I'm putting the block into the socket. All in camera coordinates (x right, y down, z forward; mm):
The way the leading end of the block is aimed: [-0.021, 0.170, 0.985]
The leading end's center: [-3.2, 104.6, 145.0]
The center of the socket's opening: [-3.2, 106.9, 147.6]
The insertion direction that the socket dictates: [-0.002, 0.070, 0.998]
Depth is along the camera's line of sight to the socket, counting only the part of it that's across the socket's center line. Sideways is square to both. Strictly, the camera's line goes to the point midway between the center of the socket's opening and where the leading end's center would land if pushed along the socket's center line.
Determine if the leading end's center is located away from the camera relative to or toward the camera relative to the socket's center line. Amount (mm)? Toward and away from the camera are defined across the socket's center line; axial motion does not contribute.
Toward, 2.1 mm

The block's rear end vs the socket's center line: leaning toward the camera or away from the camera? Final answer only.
Toward

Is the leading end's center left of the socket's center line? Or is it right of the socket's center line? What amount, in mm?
Left, 0.1 mm

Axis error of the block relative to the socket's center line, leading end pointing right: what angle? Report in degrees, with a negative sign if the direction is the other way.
-1
